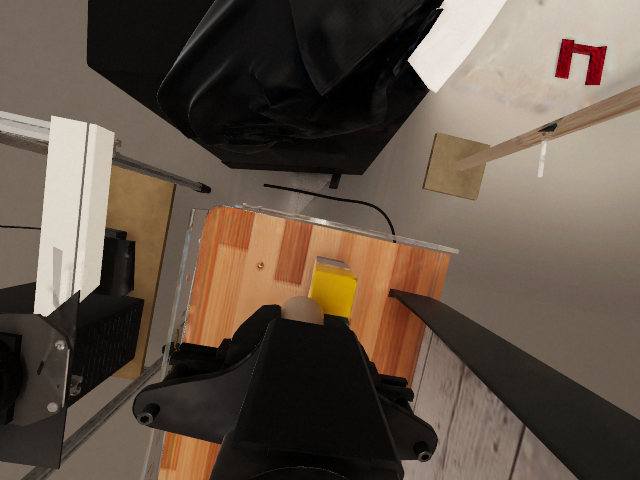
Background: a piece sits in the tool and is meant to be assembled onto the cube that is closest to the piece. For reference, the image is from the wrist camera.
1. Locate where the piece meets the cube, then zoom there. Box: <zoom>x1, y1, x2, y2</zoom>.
<zoom>220, 210, 390, 380</zoom>
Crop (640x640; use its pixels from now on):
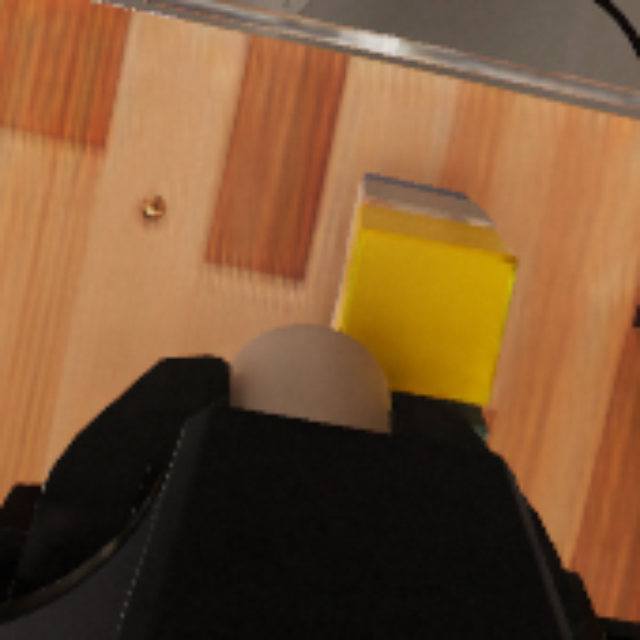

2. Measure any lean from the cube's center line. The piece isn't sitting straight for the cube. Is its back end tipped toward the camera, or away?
Away

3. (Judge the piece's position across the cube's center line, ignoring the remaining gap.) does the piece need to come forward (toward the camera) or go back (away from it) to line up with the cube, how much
forward, 10 mm

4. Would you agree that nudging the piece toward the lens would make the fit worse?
No

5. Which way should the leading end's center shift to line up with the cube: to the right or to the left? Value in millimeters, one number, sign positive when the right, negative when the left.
22

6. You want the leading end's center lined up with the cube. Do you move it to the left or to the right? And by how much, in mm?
right, 22 mm
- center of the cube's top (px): (425, 319)
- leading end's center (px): (304, 400)
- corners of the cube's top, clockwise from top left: (359, 228), (521, 258), (490, 410), (329, 381)
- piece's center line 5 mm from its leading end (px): (302, 417)
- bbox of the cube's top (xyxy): [329, 228, 521, 410]
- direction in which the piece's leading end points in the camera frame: [-0.03, -0.22, 0.97]
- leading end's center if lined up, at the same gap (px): (430, 336)
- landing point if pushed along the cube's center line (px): (306, 380)
